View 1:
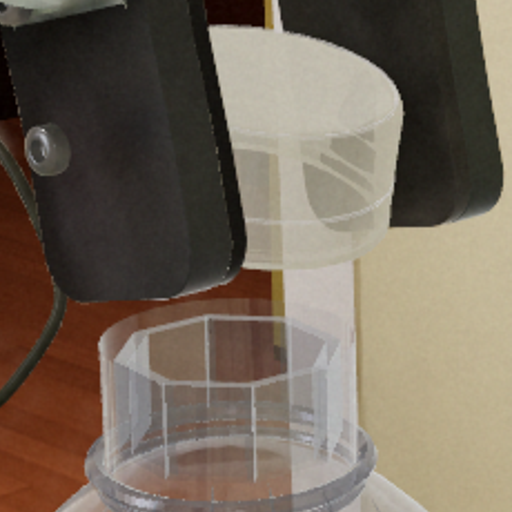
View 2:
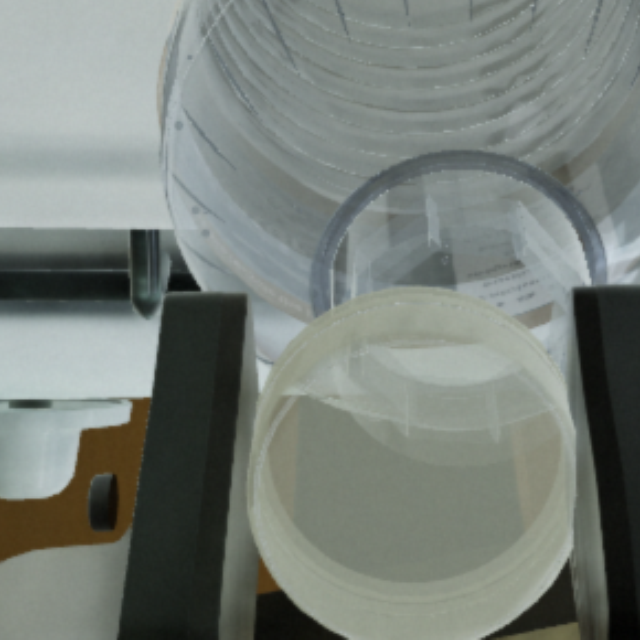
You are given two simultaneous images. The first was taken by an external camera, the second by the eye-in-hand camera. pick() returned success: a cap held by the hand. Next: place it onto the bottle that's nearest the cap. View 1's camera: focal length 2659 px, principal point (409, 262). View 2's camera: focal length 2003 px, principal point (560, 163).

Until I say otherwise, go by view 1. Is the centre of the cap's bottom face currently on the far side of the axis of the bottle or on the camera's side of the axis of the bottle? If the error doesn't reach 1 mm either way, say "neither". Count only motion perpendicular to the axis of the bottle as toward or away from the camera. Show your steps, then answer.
View 1: leading end at (247, 203), bottle at (227, 350)
View 2: leading end at (415, 444), bottle at (466, 343)
Let g be the gap along the axis, d the offset away from view 1's camera, and s the offset to the right in view 1
s ≈ 2.4 mm
In view 1 it looks 14.1 mm out along the axis: 0.94 g + 0.33 d = 14.1
In view 2 it looks -5.3 mm across the axis (right is positive): -0.71 d - 0.7 s = -5.3
Solving: g = 13.2 mm, d = 5.1 mm
So: far side
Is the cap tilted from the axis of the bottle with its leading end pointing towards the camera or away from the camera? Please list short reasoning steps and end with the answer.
If it were straight, the cap would be seen about 74° from end-on
It's seen about 64° from end-on
Its tail end leans 74 - 64 = 10° towards the camera, so its leading end points away from the camera
So: away
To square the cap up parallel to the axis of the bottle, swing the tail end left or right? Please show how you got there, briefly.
Leading end at (247, 203)
10 mm back along its center line: (262, 109)
If it were straight, that would be at (244, 103)
The difference has a component of 16.9 px right
At about 10.49 px/mm, that's 16.9 / 10.49 = 1.6 mm
Its tail end leans asin(1.6 / 10) = 9° that way, so its leading end points left
So: left
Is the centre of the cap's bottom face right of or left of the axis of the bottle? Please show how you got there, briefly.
Leading end at (247, 203), bottle at (227, 350)
Gap along the axis ≈ 13.2 mm
Pushed straight on, it lands at (251, 332)
Its miss has a component of 24.6 px right
Scale that way ≈ 10.29 px/mm
Offset = 24.6 / 10.29 = 2.4 mm
So: right
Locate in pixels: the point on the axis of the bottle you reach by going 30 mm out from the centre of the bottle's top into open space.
(217, 46)
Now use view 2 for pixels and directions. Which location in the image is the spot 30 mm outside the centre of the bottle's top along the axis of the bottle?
(487, 531)
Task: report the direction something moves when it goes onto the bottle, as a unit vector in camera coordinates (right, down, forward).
[-0.10, -0.40, 0.91]
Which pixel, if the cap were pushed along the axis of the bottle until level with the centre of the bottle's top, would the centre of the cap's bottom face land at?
(410, 367)
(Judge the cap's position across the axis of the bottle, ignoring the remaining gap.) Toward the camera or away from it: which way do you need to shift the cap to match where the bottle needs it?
Toward
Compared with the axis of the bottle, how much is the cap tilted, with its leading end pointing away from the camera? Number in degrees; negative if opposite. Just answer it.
13
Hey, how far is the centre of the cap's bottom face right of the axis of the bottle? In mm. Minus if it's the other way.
-5.2
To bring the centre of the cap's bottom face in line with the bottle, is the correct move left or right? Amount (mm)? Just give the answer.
right, 5.2 mm
